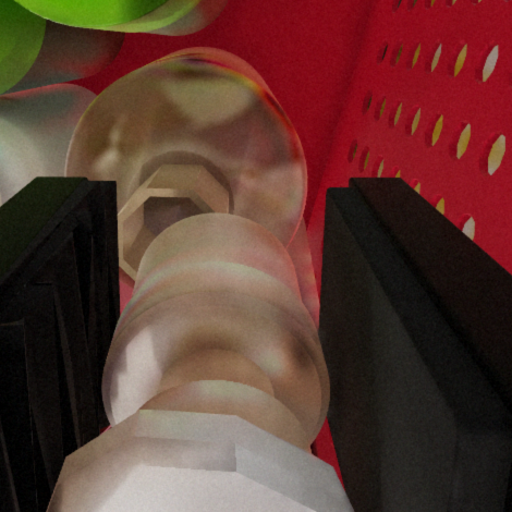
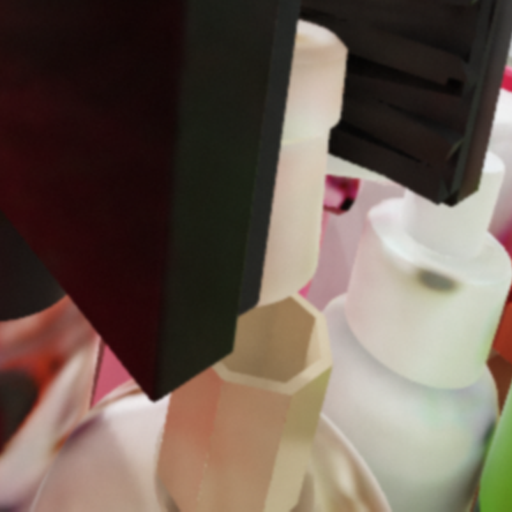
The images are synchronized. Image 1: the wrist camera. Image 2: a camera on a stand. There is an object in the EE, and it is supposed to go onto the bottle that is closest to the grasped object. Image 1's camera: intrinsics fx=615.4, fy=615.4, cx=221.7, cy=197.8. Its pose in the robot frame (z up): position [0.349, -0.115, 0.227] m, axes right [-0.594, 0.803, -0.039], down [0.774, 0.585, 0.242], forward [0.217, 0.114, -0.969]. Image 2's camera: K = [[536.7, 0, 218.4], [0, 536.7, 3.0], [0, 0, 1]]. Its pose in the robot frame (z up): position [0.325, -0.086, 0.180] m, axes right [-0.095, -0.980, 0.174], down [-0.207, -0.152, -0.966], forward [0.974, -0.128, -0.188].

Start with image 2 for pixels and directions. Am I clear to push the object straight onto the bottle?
Not yet. Tilt the object's back end 4 degrees right, pivoting on its leading end. Shift the object 7.0 mm right and 5.5 mm to the far side. Then slide it straight on.
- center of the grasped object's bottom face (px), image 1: x=216, y=288
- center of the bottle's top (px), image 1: x=169, y=243
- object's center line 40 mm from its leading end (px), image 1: x=201, y=500
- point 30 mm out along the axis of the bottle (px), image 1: x=139, y=320
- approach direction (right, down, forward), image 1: [0.04, -0.24, 0.97]
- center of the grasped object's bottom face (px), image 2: x=215, y=235
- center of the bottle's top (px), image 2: x=256, y=323
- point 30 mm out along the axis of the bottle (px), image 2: x=304, y=106
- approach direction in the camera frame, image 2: [-0.17, 0.97, 0.19]
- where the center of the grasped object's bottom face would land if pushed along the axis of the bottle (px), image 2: x=194, y=340
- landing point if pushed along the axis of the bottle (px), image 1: x=220, y=256
